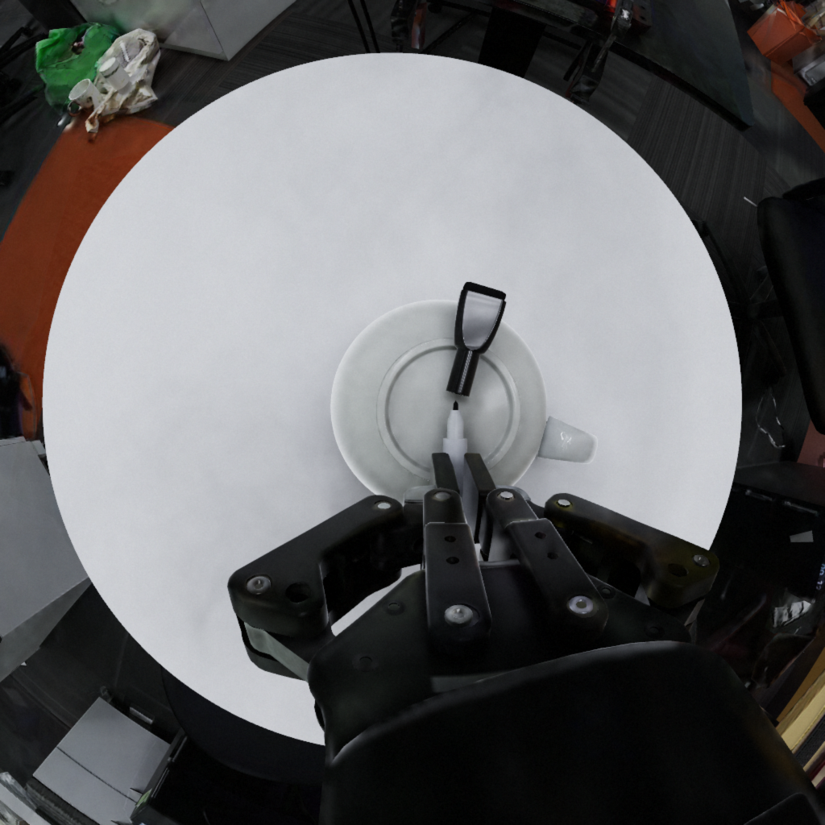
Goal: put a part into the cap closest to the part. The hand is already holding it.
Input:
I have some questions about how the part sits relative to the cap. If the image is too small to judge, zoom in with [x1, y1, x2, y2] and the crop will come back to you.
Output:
[390, 360, 490, 460]
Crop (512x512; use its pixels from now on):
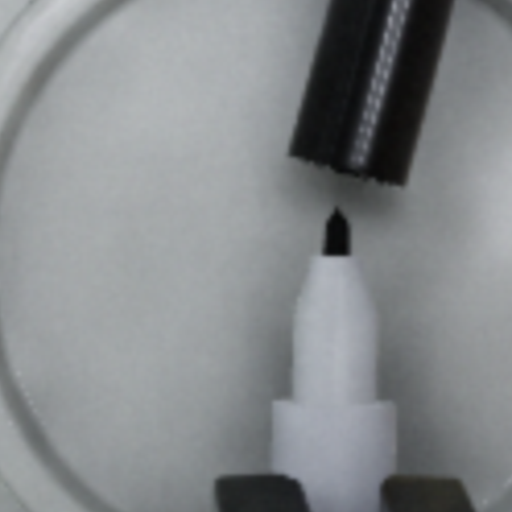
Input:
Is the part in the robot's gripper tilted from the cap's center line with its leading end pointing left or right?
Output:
Left
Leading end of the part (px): (337, 206)
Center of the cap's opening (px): (345, 173)
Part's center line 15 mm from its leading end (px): (334, 390)
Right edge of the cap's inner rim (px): (390, 185)
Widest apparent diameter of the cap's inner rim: 92 px
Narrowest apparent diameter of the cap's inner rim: 3 px
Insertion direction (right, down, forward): [0.26, -0.96, -0.04]
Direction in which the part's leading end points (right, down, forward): [0.01, -1.00, -0.01]
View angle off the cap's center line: 88.3 degrees
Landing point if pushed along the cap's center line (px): (346, 173)
